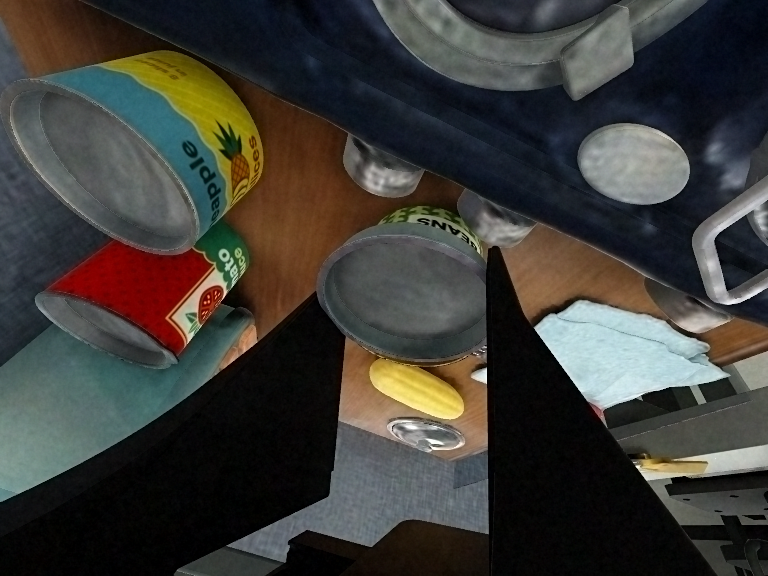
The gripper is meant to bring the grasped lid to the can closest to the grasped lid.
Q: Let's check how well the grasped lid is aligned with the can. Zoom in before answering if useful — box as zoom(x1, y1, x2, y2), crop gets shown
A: zoom(190, 0, 630, 440)
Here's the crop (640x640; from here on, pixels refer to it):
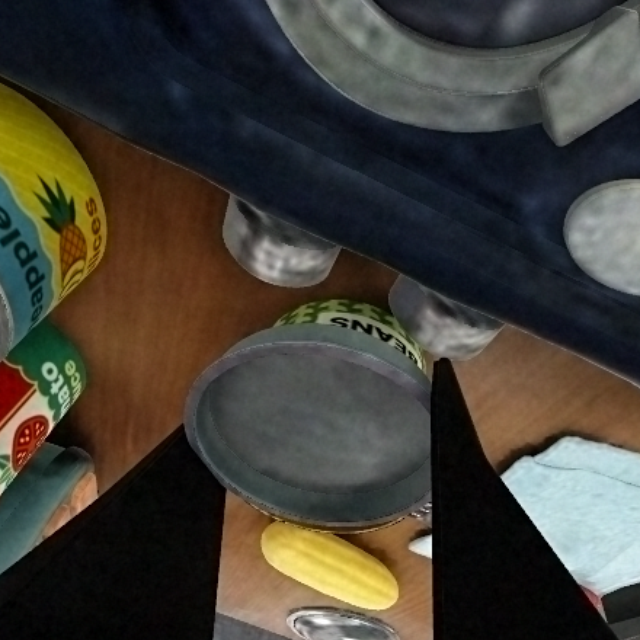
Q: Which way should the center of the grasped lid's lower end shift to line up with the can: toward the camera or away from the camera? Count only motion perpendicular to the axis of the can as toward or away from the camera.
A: away
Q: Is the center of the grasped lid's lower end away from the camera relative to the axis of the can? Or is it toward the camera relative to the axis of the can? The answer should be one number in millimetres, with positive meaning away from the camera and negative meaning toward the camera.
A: -29.2
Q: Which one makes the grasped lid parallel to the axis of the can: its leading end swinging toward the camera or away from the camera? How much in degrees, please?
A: 0°
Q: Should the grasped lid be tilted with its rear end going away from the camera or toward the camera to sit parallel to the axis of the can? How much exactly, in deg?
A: 0°
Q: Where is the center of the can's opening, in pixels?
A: [317, 479]
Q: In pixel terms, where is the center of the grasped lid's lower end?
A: [319, 421]
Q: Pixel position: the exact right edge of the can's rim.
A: [416, 501]
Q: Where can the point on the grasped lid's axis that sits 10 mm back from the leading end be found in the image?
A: [312, 451]
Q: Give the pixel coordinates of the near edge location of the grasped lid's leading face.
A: [338, 324]
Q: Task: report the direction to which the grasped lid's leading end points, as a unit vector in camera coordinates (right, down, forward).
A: [0.21, -0.71, 0.67]
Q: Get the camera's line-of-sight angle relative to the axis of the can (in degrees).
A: 55°
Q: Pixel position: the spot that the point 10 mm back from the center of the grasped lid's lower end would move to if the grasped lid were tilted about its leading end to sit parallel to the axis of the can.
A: [312, 451]
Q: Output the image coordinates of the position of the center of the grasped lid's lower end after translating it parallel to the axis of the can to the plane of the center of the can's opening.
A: [321, 413]
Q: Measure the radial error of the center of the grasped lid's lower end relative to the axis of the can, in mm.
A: 29.3 mm
